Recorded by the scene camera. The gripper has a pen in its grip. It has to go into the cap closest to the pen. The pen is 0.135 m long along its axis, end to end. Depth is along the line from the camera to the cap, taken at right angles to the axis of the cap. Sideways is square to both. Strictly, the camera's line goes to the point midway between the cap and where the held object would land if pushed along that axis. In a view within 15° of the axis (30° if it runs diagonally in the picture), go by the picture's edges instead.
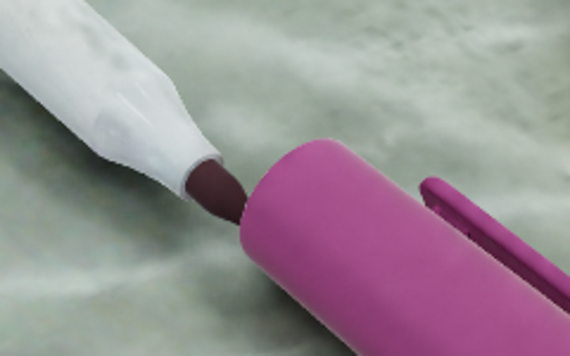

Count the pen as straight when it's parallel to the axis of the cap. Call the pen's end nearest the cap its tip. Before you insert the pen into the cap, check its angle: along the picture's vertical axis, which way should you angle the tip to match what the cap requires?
Up
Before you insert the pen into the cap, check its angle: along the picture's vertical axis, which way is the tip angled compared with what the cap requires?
Down
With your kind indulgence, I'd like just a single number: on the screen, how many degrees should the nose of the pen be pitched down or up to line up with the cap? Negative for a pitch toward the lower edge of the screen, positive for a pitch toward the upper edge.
+2°
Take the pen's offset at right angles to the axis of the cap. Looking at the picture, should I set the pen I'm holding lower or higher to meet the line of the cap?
higher
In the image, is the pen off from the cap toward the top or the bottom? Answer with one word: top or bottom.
bottom
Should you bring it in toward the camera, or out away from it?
Out away from it
